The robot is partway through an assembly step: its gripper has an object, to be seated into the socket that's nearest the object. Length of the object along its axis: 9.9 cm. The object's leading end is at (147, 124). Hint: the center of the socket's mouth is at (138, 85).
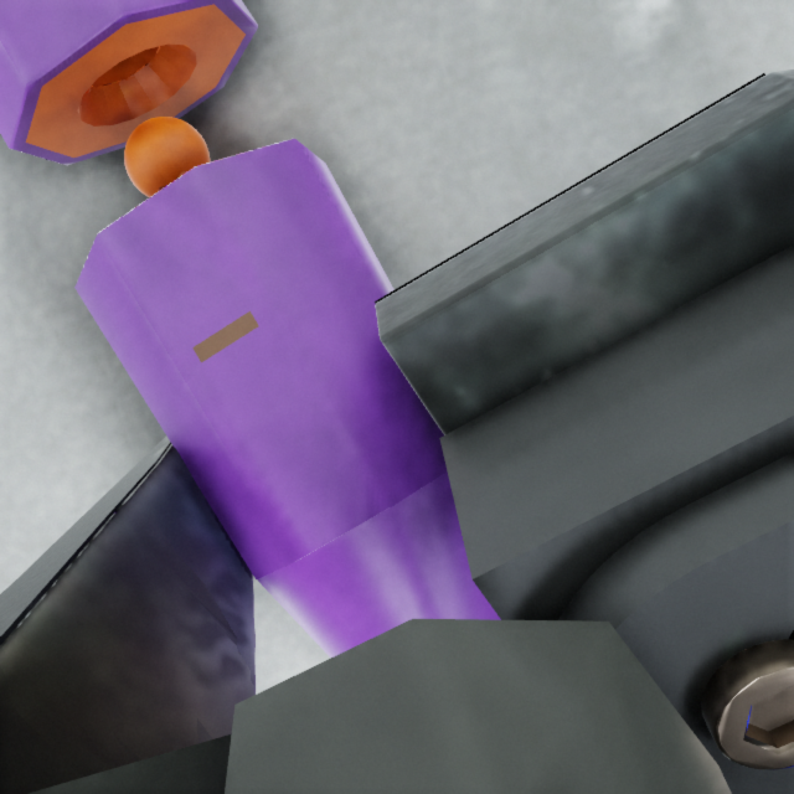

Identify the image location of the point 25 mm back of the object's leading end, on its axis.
(241, 286)
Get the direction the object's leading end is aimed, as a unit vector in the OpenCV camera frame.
[-0.50, -0.86, 0.05]
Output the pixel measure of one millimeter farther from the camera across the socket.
3.2
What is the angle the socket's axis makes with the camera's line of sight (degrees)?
67
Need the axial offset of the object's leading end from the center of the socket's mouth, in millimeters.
4.9
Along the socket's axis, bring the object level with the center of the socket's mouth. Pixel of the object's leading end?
(127, 93)
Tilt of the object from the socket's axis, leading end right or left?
Right
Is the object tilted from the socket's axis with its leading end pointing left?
No
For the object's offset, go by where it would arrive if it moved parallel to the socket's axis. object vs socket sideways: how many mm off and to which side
1.7 mm, left
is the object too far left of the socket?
yes
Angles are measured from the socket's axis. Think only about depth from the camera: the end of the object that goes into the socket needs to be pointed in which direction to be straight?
Toward the camera
